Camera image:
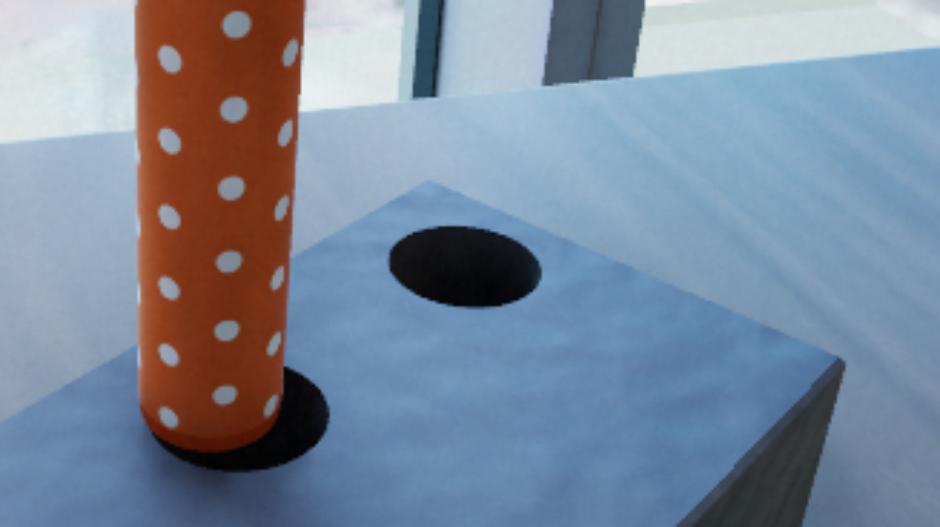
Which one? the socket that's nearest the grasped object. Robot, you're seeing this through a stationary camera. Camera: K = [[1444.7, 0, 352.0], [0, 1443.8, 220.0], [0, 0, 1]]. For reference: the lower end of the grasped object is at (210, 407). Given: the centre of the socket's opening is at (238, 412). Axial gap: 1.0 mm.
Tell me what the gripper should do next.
Tilt the grasped object's top 3° away from the camera, pivoting on its leading end. Shift the grasped object 2.8 mm right. Then push it straight in.
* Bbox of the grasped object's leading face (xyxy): [139, 363, 279, 455]
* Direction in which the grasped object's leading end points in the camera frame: [-0.07, 0.83, 0.55]
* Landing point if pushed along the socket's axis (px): (210, 415)
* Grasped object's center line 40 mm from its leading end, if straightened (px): (211, 37)
